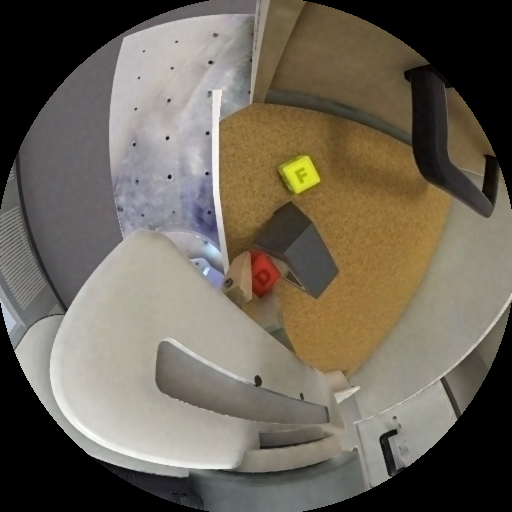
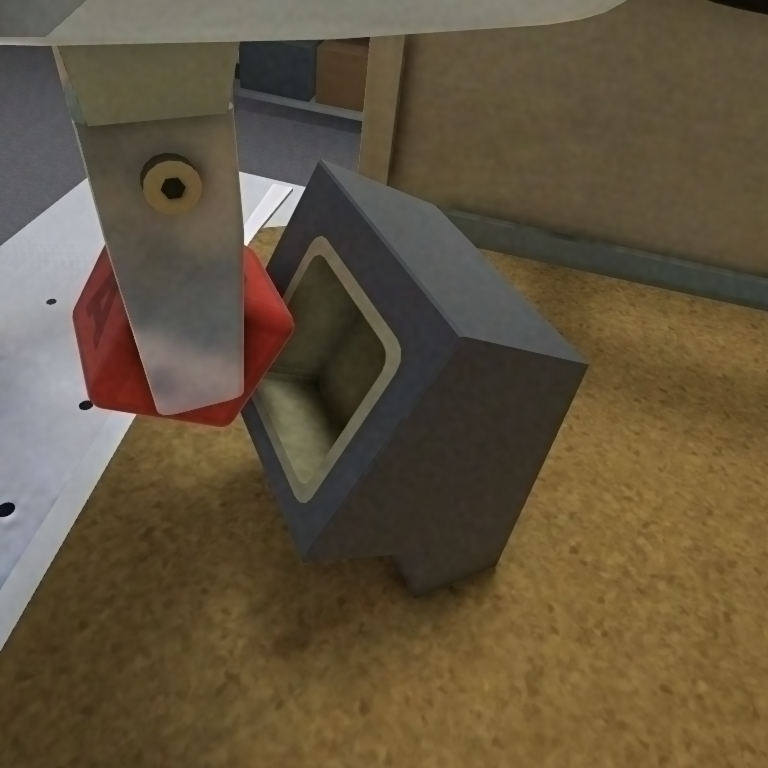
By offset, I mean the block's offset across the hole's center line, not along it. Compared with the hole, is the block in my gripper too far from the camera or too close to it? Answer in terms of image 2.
It's too far from the camera.
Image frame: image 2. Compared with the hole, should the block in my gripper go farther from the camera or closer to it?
It should go closer to the camera.
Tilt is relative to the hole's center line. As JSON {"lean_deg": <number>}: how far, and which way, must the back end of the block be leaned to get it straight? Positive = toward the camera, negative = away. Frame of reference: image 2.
{"lean_deg": -3}
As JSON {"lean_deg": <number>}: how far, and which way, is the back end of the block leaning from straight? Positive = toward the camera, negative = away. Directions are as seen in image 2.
{"lean_deg": 3}
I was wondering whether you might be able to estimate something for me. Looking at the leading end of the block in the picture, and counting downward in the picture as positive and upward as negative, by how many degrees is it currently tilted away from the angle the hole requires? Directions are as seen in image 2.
+5°
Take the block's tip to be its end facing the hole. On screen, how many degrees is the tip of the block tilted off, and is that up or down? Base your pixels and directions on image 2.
5°, down
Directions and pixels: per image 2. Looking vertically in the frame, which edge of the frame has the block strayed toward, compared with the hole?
The top edge
